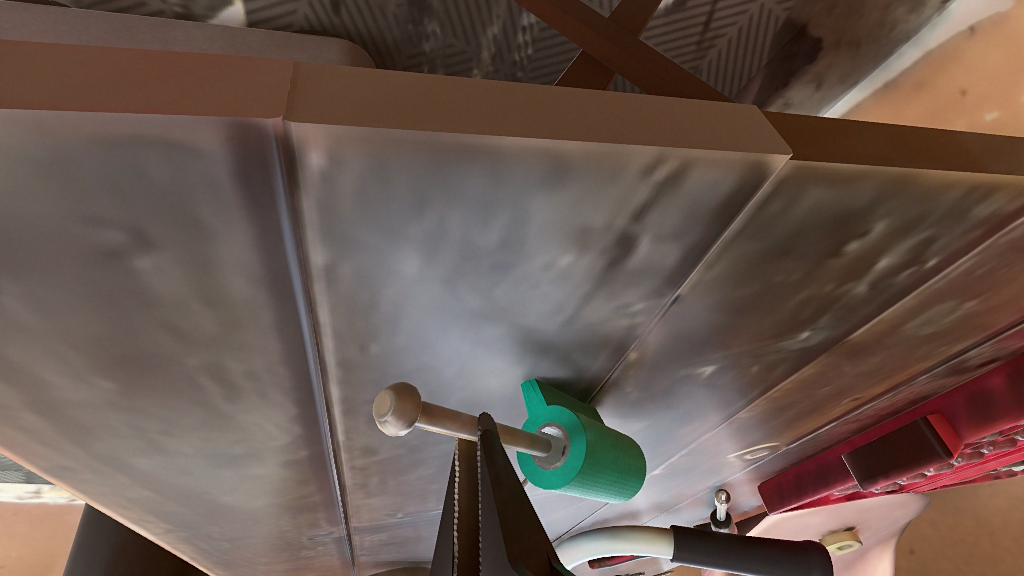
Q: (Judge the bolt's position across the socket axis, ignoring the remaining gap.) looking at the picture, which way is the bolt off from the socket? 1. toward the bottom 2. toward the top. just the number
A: 1
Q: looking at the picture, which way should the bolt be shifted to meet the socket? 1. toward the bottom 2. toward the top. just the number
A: 2
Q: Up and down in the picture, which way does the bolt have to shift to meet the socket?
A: Up
